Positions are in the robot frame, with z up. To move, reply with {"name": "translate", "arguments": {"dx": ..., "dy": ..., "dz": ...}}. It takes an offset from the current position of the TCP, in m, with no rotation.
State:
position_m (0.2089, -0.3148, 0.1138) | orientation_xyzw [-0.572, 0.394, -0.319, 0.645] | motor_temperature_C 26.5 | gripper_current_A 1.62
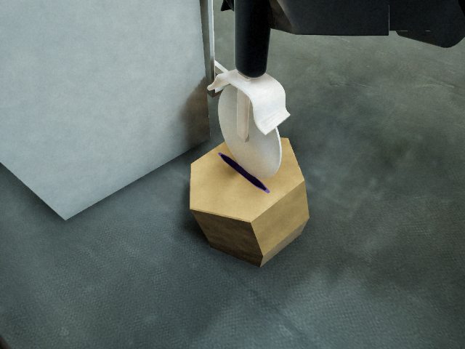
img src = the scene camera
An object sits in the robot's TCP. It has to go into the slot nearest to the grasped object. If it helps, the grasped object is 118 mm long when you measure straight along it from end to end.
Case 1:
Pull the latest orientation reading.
[-0.572, 0.394, -0.319, 0.645]
